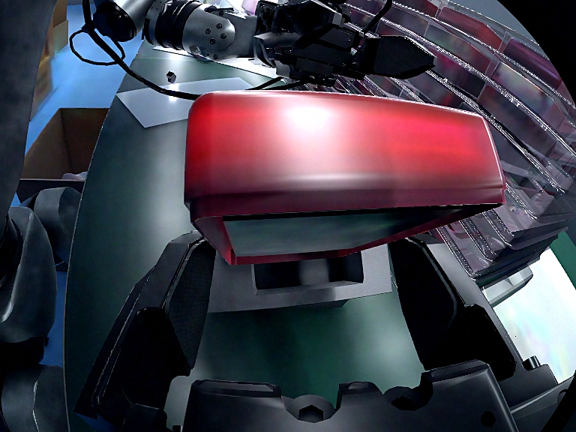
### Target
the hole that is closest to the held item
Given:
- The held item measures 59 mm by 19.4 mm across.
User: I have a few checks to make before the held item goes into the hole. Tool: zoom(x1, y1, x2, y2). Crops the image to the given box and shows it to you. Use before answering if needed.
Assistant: zoom(150, 120, 410, 380)
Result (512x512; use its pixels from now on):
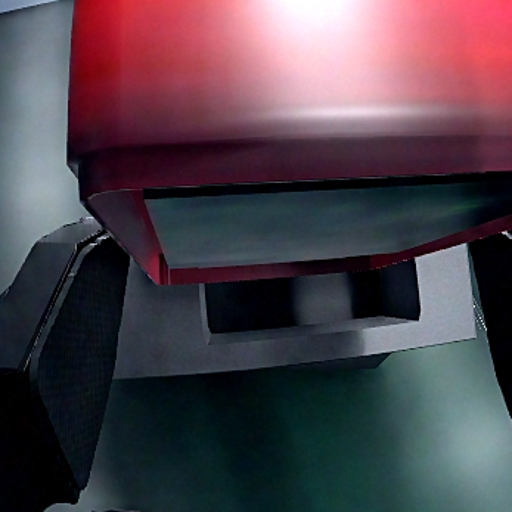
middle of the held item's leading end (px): (263,243)
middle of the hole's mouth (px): (312,296)
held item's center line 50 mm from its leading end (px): (300,207)
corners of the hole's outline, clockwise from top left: (197,267), (413,246), (421,320), (204,345)
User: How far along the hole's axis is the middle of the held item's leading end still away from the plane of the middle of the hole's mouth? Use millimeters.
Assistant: Can't tell exactly when looking along the axis: about 0 to 13 mm. A look from the side would settle it.
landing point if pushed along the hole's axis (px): (262,244)
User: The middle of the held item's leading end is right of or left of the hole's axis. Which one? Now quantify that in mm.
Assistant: left, 13.6 mm
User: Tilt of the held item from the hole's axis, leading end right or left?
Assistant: left
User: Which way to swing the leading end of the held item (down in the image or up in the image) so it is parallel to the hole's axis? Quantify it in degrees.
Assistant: up, 3 deg
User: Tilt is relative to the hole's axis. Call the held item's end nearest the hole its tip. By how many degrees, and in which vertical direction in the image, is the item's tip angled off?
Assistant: 3° down
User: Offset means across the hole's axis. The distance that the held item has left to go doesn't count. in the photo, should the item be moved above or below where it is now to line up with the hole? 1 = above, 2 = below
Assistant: 2
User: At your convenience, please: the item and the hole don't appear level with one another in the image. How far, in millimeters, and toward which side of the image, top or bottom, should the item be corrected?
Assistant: Toward the bottom, 14.2 mm
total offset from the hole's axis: 19.7 mm
